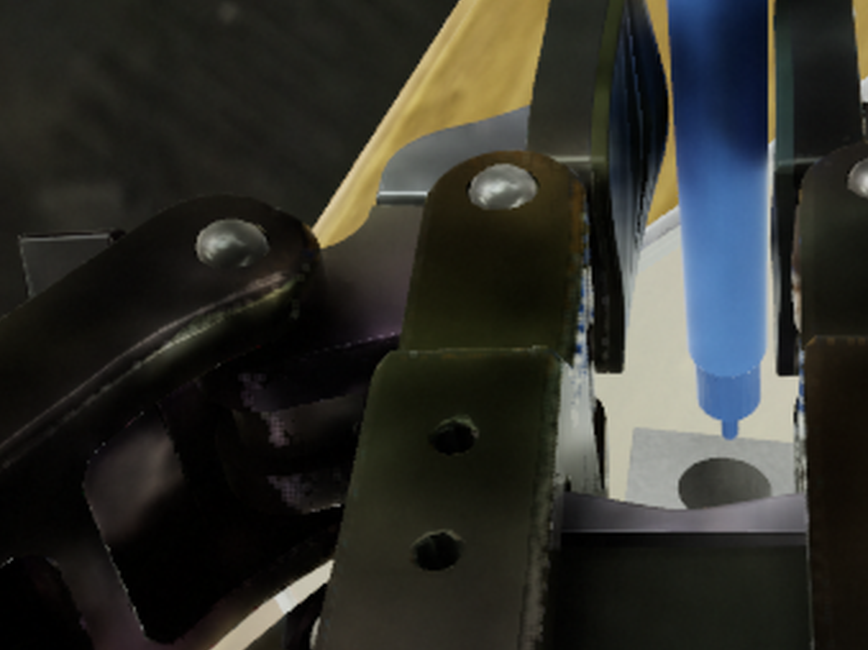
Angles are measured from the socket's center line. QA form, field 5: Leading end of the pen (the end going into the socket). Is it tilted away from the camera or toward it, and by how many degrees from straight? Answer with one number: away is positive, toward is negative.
15°

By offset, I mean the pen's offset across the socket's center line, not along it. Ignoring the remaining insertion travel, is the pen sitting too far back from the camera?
Yes.

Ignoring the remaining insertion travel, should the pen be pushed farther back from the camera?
No.

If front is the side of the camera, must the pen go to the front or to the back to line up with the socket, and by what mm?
To the front, 3 mm.

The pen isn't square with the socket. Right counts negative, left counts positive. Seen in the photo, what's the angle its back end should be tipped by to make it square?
-5°
